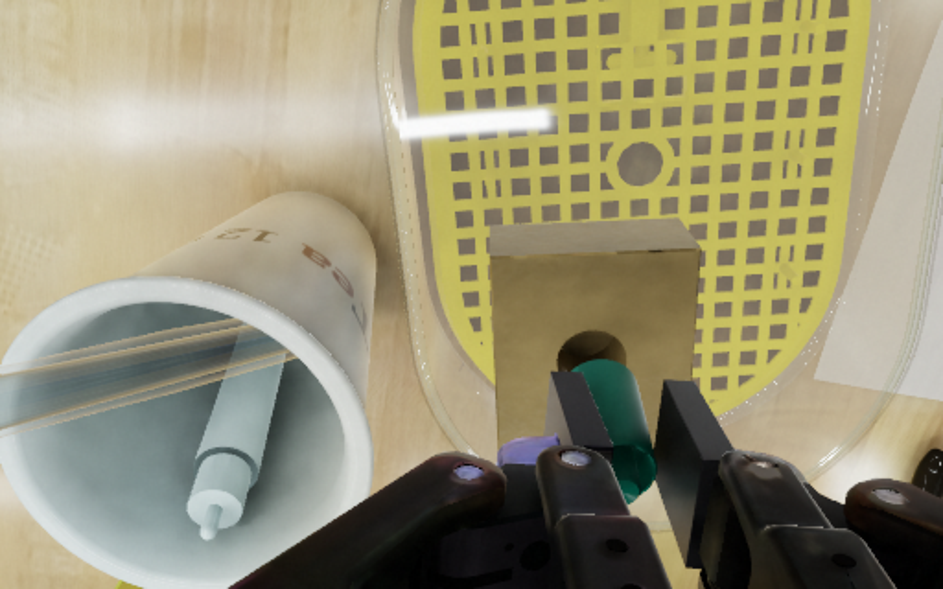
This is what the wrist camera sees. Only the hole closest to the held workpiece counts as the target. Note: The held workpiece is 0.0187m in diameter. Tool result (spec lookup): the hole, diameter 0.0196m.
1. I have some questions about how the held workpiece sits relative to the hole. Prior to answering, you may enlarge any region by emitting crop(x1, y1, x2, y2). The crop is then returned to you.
crop(380, 250, 710, 580)
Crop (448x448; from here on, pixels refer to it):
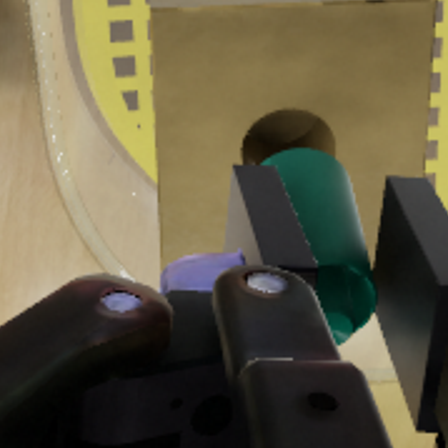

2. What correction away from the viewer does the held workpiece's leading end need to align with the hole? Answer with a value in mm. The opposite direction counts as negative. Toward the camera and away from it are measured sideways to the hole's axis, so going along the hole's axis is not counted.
7

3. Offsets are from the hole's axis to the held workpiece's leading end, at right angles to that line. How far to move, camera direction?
7 mm away from the camera.

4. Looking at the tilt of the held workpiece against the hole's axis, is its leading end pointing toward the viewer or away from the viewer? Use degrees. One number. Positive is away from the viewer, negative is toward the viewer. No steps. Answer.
-4
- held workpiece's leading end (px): [298, 192]
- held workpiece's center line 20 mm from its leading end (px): [314, 261]
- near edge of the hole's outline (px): [278, 110]
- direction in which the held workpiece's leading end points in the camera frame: [0.02, -0.46, 0.89]
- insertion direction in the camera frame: [0.02, -0.40, 0.92]
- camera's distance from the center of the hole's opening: 22.0 cm
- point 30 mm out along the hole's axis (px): [308, 230]
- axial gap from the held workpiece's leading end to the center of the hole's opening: 28 mm
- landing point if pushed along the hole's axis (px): [280, 121]
